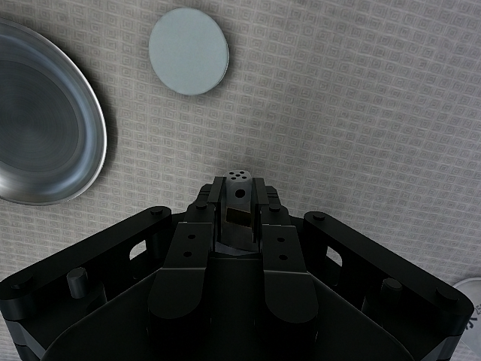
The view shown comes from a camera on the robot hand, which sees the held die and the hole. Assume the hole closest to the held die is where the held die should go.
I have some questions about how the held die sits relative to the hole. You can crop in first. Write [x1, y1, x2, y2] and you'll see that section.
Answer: [180, 150, 280, 250]
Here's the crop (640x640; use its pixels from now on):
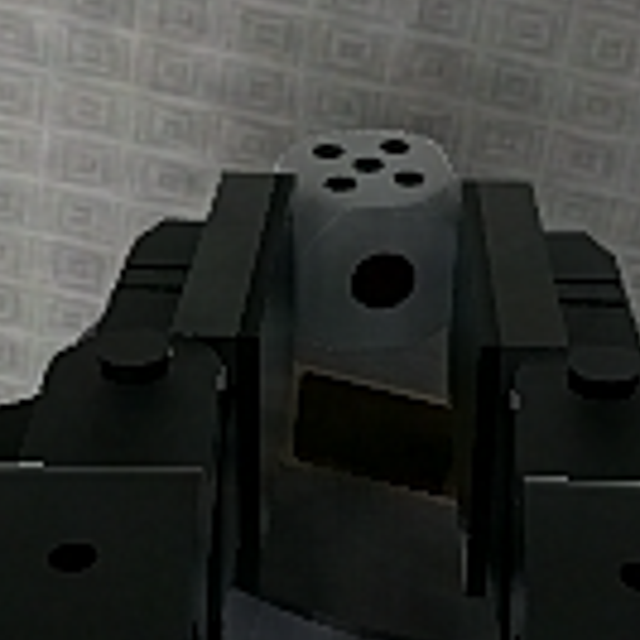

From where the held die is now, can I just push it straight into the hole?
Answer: No. Swing the held die's rear end 13° to the right and 9° further from the camera, pivoting on its leading end. Turn it 13° clockwise, as seen from its rear end. Shift the held die 5.8 mm to the right and 1.4 mm nearer to the camera. Then push it straight in.

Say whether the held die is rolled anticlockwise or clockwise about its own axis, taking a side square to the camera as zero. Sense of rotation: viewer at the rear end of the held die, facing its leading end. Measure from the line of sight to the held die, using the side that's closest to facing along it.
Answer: anticlockwise

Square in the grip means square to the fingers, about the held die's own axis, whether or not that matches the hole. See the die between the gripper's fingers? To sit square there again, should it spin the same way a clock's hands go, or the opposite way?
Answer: It should spin the same way as a clock's hands, by 13°.
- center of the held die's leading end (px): (365, 309)
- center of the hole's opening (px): (385, 434)
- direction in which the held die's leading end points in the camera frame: [-0.02, 0.87, 0.49]
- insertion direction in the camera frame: [-0.27, 0.89, 0.37]
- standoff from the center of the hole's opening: 12.0 mm
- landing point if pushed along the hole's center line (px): (333, 410)
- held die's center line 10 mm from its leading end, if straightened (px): (392, 221)
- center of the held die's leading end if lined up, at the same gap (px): (418, 333)
